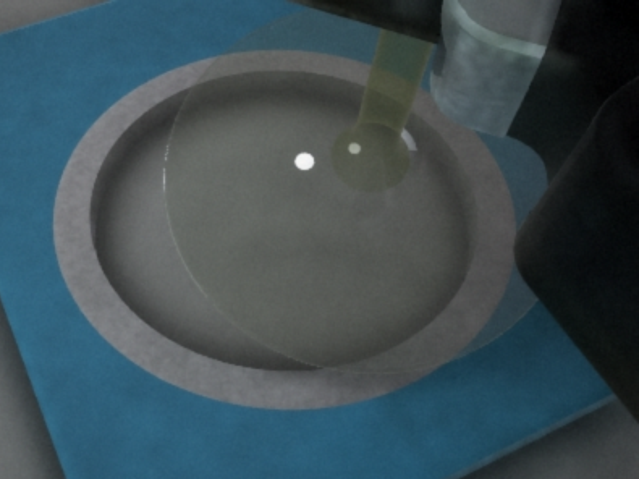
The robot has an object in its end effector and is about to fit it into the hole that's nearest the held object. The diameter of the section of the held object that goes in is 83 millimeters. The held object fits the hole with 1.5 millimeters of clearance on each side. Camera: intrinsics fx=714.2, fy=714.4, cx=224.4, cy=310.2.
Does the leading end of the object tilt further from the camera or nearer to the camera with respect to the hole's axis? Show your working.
If it were straight, the object would be seen about 43° from end-on
It's seen about 29° from end-on
Its rear end leans 43 - 29 = 14° nearer to the camera, so its leading end points further from the camera
Answer: Further
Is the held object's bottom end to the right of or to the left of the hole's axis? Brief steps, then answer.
Leading end at (364, 177), hole at (282, 199)
Gap along the axis ≈ 11.9 mm
Pushed straight in, it lands at (356, 214)
Its miss has a component of 75.5 px to the right
Scale that way ≈ 4.53 px/mm
Offset = 75.5 / 4.53 = 16.7 mm
Answer: Right
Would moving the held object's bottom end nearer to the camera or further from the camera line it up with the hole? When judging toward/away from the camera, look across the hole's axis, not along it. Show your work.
Leading end at (364, 177), hole at (282, 199)
Gap along the axis ≈ 11.9 mm
Pushed straight in, it lands at (356, 214)
Its miss has a component of 5.8 px nearer to the camera
Scale that way ≈ 3.47 px/mm
Offset = 5.8 / 3.47 = 1.7 mm
Answer: Further
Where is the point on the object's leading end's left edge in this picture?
(167, 151)
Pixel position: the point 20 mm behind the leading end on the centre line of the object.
(379, 125)
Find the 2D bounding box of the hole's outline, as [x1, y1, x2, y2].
[90, 70, 476, 371]
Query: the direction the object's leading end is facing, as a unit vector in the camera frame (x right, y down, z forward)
[0.04, 0.30, 0.95]
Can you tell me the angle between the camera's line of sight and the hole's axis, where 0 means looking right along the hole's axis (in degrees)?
41°
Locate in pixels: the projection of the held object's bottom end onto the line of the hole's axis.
(285, 162)
